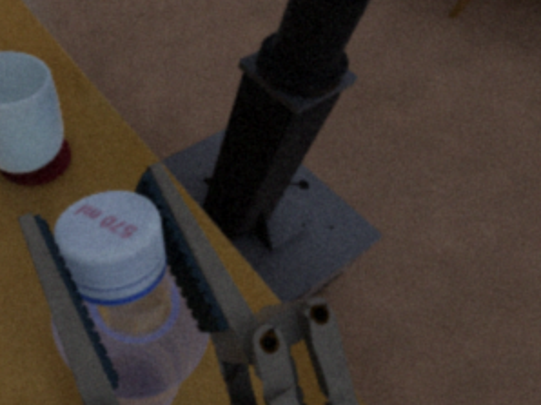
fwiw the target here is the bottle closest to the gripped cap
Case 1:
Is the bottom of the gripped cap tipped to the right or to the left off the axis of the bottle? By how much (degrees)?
right, 9°
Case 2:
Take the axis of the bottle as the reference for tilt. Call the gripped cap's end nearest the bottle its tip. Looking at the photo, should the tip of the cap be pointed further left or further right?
It should be pointed further left.
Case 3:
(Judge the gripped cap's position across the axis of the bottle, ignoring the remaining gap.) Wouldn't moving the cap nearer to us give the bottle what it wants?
Yes
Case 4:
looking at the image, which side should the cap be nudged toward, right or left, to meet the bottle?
right
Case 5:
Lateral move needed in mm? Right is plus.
5.5 mm
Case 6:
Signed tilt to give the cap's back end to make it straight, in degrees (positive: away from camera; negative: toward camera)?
-17°
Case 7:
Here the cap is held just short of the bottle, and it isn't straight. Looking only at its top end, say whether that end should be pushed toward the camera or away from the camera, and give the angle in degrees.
Toward the camera, 17°
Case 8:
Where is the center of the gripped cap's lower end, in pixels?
(117, 267)
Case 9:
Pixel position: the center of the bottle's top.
(132, 282)
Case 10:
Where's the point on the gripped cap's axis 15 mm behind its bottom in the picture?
(108, 234)
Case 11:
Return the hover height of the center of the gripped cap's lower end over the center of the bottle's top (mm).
6.9 mm
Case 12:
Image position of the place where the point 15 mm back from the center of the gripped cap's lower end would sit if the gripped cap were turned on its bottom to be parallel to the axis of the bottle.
(116, 245)
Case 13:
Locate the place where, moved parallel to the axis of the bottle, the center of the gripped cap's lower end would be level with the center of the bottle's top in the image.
(117, 276)
